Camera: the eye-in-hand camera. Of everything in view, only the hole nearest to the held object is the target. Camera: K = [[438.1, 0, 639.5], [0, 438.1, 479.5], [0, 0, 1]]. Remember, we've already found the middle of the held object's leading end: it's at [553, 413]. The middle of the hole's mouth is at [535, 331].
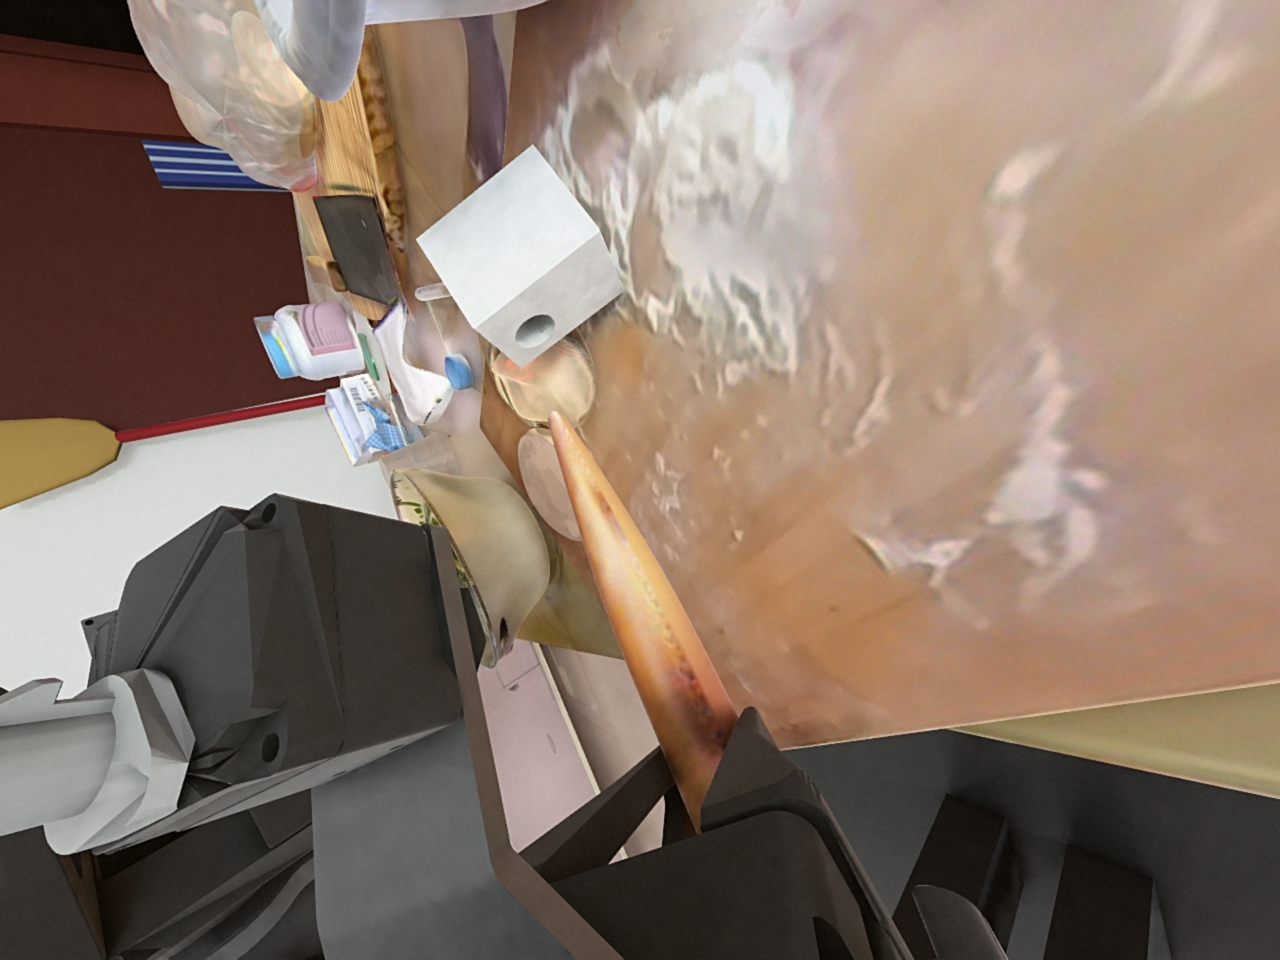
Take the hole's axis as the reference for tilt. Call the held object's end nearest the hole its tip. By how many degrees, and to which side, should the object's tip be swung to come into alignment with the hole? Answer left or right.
8 degrees, left
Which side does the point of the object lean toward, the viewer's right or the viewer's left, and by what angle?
The viewer's right, 8°
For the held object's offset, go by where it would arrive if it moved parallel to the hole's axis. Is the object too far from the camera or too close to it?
Too close to the camera, by 1.6 mm.
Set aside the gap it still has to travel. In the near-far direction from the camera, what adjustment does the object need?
Move it farther from the camera.
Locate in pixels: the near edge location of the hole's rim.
[527, 319]
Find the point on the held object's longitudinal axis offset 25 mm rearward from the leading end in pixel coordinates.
[580, 471]
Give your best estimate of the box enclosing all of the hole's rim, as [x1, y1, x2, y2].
[515, 314, 554, 347]
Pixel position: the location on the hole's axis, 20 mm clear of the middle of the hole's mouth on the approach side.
[561, 369]
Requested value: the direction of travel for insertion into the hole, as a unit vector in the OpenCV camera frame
[-0.55, -0.80, 0.22]
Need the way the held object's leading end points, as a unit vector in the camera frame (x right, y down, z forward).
[-0.43, -0.88, 0.22]
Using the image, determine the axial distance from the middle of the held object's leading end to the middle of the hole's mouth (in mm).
34.4
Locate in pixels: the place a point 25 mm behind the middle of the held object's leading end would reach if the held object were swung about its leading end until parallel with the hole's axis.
[588, 466]
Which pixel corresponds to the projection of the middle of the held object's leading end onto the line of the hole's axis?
[580, 397]
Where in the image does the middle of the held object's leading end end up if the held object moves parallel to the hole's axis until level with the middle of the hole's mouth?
[509, 345]
